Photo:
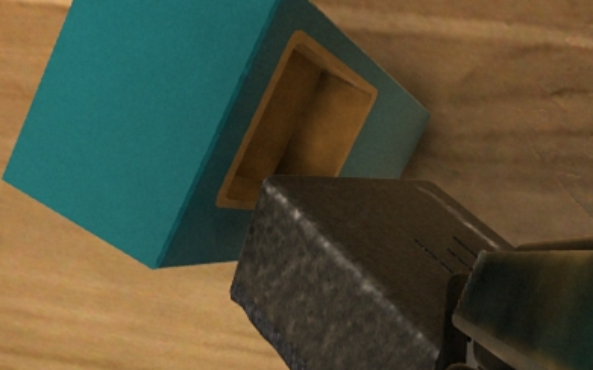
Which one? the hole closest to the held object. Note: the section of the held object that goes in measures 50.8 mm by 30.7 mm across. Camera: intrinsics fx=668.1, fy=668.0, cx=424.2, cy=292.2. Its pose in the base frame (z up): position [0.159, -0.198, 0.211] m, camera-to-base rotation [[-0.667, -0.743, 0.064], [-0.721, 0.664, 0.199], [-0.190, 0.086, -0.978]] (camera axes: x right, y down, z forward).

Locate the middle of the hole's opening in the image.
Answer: (309, 140)
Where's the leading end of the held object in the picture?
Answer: (333, 230)
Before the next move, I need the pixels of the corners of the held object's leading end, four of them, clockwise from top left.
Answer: (260, 170), (428, 177), (386, 273), (224, 290)
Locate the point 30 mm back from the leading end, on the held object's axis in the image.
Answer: (413, 307)
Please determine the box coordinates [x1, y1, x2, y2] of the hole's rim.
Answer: [222, 39, 373, 209]
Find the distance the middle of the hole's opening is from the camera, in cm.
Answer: 16.6 cm
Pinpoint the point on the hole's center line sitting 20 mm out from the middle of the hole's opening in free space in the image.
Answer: (381, 179)
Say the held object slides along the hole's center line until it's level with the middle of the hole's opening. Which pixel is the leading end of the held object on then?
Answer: (275, 197)
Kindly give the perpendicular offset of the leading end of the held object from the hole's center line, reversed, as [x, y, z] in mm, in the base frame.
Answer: [5.0, -14.6, -3.5]
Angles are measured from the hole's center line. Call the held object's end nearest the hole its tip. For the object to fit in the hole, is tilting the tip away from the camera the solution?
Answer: No
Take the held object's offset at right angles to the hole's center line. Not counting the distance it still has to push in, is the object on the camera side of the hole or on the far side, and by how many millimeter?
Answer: On the camera side, 2 mm.
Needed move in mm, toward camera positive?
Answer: -2 mm
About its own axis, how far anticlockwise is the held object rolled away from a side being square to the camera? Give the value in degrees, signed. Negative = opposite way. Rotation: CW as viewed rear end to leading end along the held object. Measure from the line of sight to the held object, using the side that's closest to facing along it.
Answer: 34.1
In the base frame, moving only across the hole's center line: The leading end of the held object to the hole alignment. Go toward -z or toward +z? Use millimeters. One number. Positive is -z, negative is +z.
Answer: 3
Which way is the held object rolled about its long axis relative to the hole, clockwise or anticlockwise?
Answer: anticlockwise
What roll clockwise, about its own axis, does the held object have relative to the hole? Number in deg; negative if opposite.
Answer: -17.8
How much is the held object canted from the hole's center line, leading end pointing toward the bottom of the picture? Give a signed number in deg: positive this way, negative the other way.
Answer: -10.1
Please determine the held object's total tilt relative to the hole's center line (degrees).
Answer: 26.5°
